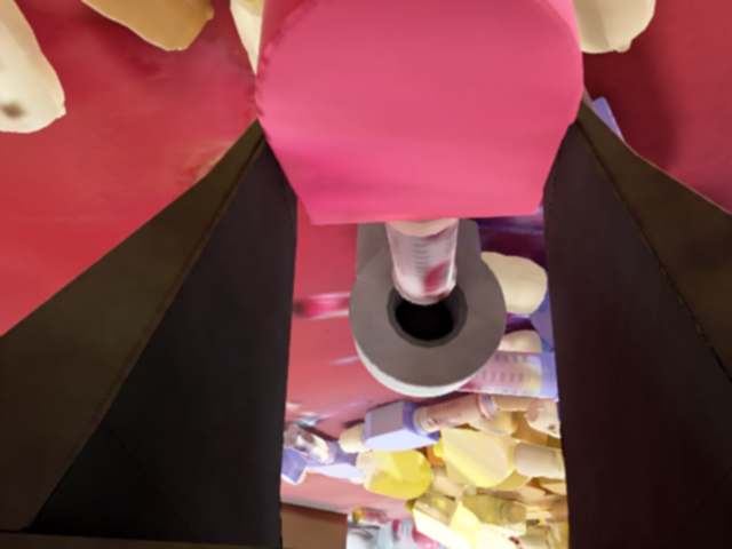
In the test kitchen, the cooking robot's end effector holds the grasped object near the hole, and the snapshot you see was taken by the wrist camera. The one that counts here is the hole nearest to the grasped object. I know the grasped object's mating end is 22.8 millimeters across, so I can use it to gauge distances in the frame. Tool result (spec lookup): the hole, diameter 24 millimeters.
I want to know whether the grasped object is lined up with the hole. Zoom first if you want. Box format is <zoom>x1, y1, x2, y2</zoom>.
<zoom>280, 100, 550, 370</zoom>
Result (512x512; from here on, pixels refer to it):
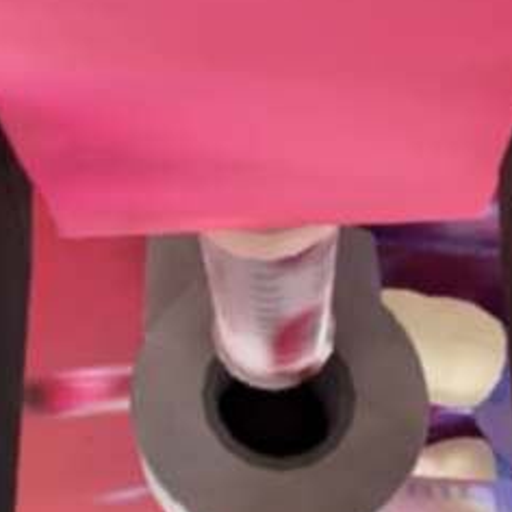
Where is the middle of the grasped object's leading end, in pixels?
[273, 333]
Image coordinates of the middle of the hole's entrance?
[278, 395]
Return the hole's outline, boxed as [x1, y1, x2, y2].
[216, 336, 341, 456]
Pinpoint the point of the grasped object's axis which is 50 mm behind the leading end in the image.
[267, 217]
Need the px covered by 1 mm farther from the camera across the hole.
5.0
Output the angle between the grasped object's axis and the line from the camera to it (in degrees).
20 degrees
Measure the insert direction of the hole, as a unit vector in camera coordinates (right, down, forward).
[0.04, 0.34, 0.94]
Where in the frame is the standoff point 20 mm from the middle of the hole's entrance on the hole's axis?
[287, 363]
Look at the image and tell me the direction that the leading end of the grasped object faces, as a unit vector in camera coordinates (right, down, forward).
[0.13, 0.34, 0.93]
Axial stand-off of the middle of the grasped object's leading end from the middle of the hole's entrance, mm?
2 mm
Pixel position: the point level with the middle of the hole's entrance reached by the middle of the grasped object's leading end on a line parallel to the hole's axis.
[272, 336]
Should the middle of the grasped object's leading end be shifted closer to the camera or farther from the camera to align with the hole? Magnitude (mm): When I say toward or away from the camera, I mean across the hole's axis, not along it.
Closer, 11 mm
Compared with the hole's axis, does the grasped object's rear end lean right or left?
Left
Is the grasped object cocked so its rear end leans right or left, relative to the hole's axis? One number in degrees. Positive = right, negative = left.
-5
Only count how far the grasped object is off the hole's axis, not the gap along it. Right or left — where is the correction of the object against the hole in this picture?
Right
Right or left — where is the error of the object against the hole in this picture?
Left
